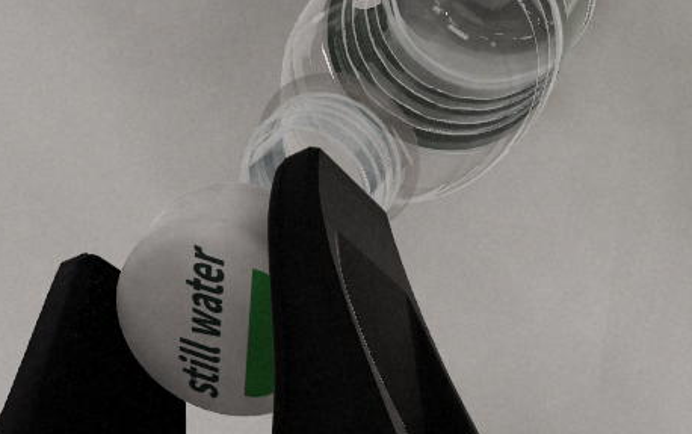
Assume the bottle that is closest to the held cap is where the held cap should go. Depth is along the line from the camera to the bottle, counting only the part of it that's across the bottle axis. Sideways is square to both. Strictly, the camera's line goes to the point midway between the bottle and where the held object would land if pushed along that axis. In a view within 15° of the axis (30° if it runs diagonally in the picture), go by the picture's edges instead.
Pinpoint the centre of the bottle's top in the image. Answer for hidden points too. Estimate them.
(302,191)
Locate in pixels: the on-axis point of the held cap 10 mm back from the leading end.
(223,317)
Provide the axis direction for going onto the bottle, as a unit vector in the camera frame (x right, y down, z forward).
[0.42, -0.35, 0.84]
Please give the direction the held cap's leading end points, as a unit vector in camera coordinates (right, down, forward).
[0.32, -0.40, 0.86]
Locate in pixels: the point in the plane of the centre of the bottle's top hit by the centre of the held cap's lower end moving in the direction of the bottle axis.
(329,182)
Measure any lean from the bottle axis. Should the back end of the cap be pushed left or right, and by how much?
Left, 6.1°
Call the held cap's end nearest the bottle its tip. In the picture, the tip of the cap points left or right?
left
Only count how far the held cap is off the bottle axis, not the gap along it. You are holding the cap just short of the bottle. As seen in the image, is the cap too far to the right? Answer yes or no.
Yes
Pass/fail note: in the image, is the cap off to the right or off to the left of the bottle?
Off to the right
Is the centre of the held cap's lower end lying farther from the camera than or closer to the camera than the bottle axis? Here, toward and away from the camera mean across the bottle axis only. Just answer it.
closer
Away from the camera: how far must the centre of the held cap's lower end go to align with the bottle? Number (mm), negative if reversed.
+4.8
